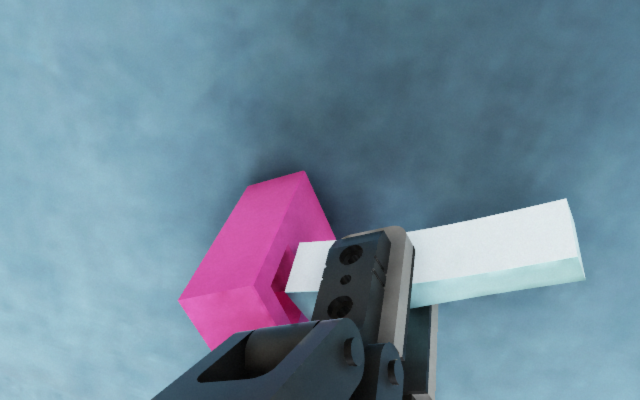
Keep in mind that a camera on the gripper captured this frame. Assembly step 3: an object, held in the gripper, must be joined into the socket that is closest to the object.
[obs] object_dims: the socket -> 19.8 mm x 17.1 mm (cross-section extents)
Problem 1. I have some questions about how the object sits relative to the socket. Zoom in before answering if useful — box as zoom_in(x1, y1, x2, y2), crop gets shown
zoom_in(230, 40, 590, 400)
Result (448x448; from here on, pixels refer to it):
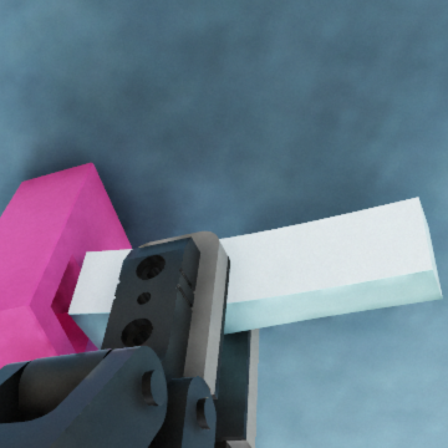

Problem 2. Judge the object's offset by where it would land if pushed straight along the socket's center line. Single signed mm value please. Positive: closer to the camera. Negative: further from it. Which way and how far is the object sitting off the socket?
-6.5

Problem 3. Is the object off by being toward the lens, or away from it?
Away from the lens, 6.5 mm.

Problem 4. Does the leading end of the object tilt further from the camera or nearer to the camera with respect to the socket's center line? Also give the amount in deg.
further, 7°

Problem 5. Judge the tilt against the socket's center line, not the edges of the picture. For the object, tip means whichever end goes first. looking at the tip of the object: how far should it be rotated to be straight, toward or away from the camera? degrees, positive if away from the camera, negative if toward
-7°

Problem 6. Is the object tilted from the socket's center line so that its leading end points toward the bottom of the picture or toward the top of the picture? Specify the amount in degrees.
0°

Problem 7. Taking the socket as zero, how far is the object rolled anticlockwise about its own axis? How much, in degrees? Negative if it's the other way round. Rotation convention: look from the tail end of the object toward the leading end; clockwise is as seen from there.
11

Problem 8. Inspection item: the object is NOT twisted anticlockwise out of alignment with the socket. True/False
False

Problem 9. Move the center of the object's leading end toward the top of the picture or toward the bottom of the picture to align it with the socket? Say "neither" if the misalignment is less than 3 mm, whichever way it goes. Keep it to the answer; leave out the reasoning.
neither

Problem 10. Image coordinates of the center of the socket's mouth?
(76, 306)

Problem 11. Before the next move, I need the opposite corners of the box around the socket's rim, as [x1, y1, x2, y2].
[50, 253, 99, 362]

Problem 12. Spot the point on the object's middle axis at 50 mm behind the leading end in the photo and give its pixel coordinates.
(294, 265)

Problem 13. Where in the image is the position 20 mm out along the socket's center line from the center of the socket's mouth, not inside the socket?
(154, 290)

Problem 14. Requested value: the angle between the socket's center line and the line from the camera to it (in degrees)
64°

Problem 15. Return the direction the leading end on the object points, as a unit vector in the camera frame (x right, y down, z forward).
[-0.86, 0.23, 0.46]

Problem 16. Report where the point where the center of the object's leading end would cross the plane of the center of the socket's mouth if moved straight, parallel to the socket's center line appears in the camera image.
(87, 303)
